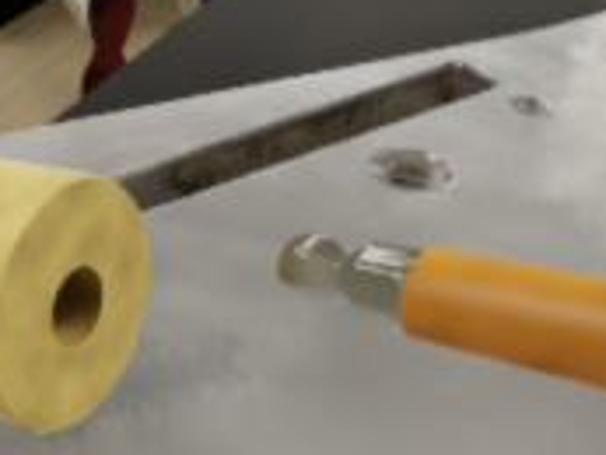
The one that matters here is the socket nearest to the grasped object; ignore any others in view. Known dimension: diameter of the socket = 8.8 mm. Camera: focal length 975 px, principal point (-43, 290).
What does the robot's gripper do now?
Tilt the grasped object's back end 5° away from the viewer, pivoting on its leading end. Shift the grasped object 9.0 mm toward the bottom of the picture and 1.5 mm away from the viewer. Then guide it straight in.
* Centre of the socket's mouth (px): (78, 307)
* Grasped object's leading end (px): (288, 260)
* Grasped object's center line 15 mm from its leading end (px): (462, 301)
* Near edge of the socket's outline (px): (54, 302)
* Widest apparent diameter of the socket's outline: 83 px
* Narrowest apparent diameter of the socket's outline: 47 px
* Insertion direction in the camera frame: [-0.72, -0.21, 0.66]
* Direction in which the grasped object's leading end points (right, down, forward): [-0.66, -0.23, 0.71]
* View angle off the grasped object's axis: 62°
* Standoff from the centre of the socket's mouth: 21.5 mm
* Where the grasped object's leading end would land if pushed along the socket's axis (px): (91, 220)
